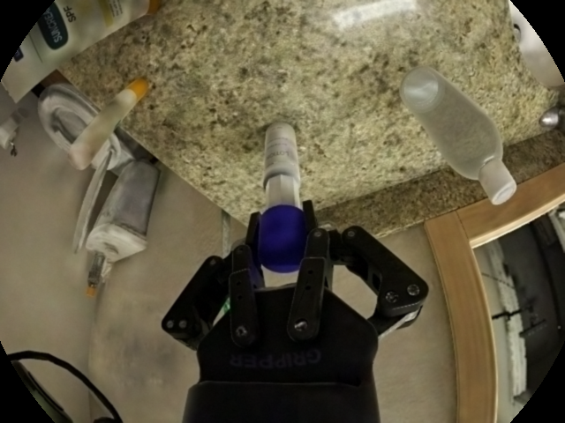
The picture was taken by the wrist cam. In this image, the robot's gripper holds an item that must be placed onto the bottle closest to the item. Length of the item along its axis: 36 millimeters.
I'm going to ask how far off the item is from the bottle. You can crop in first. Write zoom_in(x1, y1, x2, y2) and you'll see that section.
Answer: zoom_in(190, 150, 350, 310)
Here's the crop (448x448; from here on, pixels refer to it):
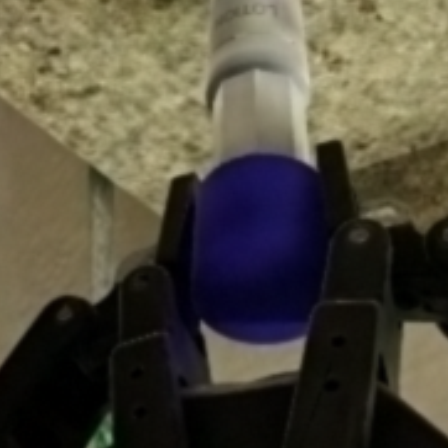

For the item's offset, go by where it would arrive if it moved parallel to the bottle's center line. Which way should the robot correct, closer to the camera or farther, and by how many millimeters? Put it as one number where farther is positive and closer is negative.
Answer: +15.0 mm

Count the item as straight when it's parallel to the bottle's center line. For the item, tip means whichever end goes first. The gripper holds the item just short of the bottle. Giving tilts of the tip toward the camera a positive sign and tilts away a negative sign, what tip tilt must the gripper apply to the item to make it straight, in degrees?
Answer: +13°

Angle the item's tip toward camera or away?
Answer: toward

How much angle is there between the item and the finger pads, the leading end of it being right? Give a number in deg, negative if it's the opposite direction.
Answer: 1
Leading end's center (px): [263, 204]
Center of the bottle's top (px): [260, 180]
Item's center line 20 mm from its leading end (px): [265, 262]
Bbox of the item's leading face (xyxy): [196, 153, 330, 247]
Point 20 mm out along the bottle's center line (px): [262, 238]
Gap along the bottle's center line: 17.5 mm
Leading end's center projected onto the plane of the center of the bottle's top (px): [261, 151]
